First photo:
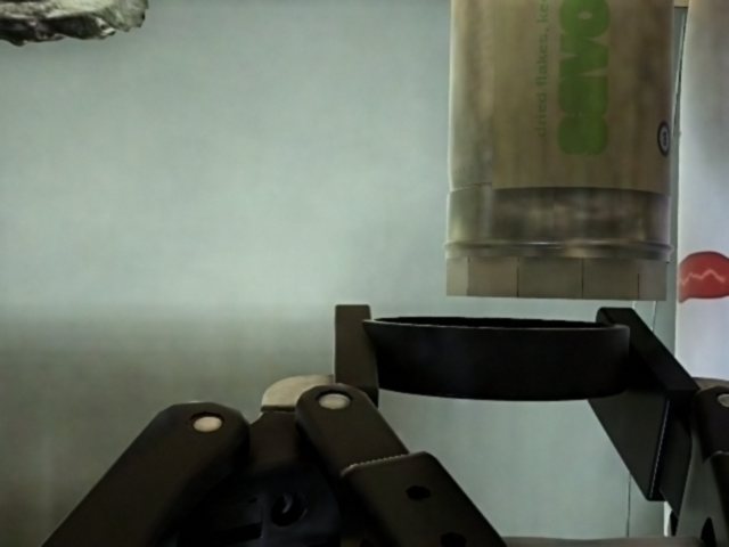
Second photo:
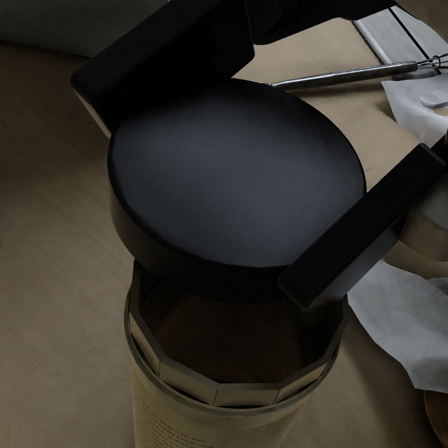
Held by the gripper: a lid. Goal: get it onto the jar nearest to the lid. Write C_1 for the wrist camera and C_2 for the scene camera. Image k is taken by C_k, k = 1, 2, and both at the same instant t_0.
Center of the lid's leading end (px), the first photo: (492, 322)
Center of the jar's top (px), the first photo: (553, 298)
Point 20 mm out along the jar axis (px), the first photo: (552, 395)
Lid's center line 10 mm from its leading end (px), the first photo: (491, 374)
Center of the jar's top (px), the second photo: (246, 290)
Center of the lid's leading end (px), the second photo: (239, 201)
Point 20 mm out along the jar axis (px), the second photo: (262, 232)
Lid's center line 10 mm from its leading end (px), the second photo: (245, 170)
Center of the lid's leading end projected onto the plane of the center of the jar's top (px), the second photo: (236, 215)
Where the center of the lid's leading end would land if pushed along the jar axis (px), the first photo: (492, 297)
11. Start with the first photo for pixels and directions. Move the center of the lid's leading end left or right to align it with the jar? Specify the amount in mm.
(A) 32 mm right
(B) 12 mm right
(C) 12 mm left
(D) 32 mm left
B
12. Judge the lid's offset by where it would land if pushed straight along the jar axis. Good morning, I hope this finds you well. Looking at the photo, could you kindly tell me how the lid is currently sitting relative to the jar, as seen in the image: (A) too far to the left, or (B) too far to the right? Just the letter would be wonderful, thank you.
A
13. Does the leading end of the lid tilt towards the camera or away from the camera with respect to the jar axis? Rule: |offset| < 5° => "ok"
ok
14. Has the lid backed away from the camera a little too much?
No
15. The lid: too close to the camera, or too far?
Too close
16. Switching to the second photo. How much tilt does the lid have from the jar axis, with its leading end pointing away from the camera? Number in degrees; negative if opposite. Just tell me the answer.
0.3
